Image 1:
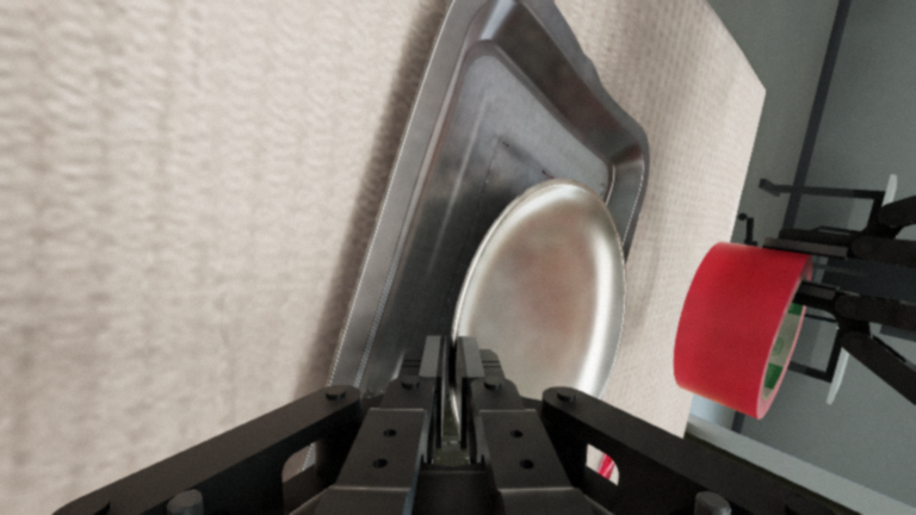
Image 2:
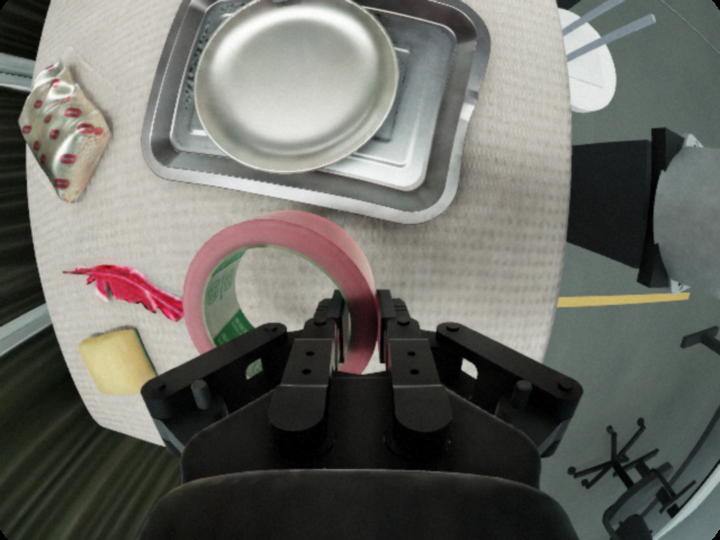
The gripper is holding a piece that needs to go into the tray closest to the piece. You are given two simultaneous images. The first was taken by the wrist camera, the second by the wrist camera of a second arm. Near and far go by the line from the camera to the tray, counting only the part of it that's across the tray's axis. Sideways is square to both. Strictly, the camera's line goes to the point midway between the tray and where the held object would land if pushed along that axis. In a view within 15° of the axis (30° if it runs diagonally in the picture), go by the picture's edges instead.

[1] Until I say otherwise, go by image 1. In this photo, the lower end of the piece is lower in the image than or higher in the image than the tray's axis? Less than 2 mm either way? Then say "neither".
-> neither

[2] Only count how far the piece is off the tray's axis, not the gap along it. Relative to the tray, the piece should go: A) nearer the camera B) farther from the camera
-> A

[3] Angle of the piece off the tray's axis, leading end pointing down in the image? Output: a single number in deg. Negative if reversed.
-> +5

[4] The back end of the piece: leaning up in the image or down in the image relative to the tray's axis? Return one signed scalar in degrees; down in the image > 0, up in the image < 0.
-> -5

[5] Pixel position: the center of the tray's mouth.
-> [519, 315]

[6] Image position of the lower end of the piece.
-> [537, 322]

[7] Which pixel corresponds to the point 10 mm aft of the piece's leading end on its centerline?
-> [554, 327]

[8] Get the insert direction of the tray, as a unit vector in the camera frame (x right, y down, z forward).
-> [-0.68, -0.20, 0.71]

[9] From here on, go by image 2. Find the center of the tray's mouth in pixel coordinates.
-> [299, 70]

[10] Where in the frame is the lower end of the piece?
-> [294, 77]

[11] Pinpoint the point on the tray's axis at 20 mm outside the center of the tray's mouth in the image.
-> [293, 60]

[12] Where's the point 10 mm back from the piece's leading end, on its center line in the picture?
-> [292, 72]

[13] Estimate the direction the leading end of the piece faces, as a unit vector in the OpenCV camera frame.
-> [-0.08, -0.28, 0.96]

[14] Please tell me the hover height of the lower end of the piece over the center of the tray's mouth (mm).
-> 6.2 mm

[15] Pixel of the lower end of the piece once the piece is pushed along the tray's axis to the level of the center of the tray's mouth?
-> [296, 80]

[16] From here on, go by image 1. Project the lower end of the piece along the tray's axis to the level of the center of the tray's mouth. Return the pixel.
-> [527, 319]
